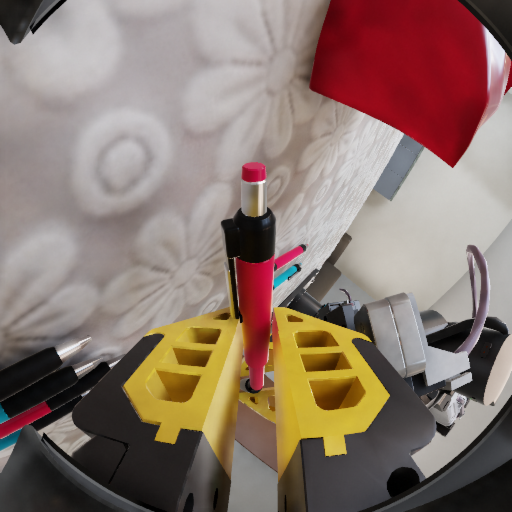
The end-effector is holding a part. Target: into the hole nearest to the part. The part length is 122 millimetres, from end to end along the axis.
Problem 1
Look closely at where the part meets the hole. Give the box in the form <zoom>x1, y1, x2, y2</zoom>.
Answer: <zoom>210, 340, 310, 440</zoom>
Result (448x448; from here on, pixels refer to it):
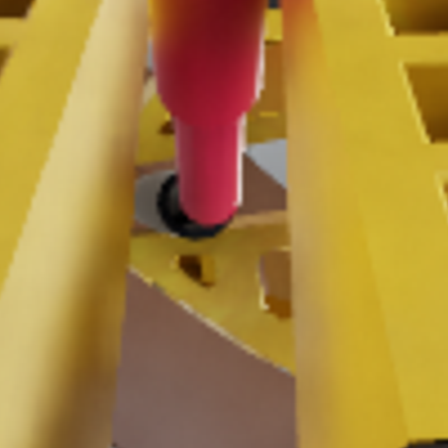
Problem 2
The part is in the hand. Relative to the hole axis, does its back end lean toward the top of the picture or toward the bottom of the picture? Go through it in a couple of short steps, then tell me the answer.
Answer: Leading end at [209, 197]
50 mm back along its center line: [206, 10]
If it were straight, that would be at [323, 198]
The difference has a component of 191.9 px toward the top of the picture
At about 11.06 px/mm, that's 191.9 / 11.06 = 17.4 mm
Its back end leans asin(17.4 / 50) = 20° that way, so its leading end points toward the bottom of the picture
Answer: Up
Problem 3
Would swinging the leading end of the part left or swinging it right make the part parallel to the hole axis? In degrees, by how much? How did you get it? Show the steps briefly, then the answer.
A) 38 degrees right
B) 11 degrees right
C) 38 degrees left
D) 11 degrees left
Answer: Leading end at [209, 197]
50 mm back along its center line: [206, 10]
If it were straight, that would be at [323, 198]
The difference has a component of 104.3 px left
At about 11.09 px/mm, that's 104.3 / 11.09 = 9.4 mm
Its back end leans asin(9.4 / 50) = 11° that way, so its leading end points right
Answer: D
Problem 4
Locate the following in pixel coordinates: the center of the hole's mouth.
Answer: [197, 202]
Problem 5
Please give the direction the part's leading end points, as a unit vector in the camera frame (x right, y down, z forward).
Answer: [0.01, 0.75, 0.66]
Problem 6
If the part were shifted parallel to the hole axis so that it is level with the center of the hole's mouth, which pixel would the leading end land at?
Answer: [199, 197]
